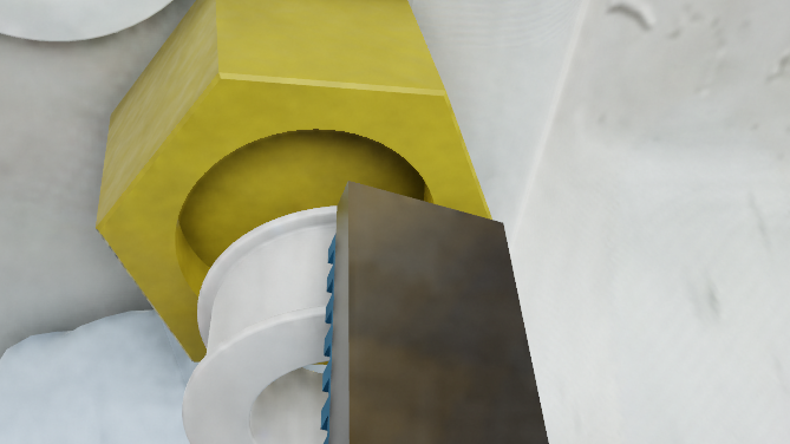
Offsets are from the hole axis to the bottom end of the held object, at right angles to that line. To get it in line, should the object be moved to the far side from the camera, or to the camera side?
To the far side from the camera, 5.7 mm.

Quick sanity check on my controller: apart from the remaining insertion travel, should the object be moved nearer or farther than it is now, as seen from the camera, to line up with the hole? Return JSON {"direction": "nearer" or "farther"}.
{"direction": "farther"}

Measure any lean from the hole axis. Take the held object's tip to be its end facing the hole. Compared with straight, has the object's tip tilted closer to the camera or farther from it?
Closer to the camera.

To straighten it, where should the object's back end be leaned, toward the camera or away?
It should be leaned toward the camera.

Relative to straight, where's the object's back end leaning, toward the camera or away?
It's leaning away from the camera.

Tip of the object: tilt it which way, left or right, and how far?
7.6° to the left

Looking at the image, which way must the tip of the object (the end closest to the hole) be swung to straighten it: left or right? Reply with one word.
left

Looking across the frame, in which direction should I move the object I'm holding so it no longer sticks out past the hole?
To the left.
